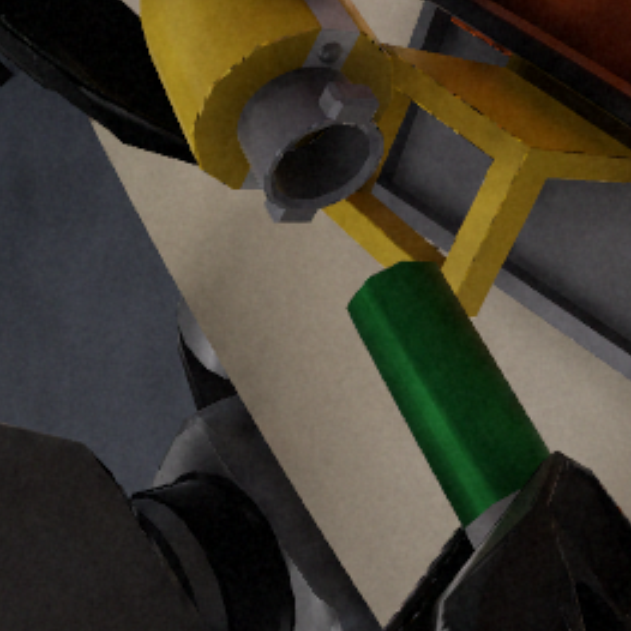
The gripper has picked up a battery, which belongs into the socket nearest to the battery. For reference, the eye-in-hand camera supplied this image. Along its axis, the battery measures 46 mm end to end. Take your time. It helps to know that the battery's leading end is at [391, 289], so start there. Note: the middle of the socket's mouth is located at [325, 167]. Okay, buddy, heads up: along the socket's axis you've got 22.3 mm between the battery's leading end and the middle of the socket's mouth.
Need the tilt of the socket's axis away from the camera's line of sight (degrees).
53

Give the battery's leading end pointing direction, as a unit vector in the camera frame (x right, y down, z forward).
[-0.46, -0.76, 0.45]

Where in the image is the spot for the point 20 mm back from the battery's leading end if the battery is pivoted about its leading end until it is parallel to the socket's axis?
[457, 405]

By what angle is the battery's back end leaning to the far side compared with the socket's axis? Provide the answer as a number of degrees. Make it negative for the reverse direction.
0

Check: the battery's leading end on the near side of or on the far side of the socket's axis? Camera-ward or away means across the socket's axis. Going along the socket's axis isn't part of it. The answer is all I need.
Far side
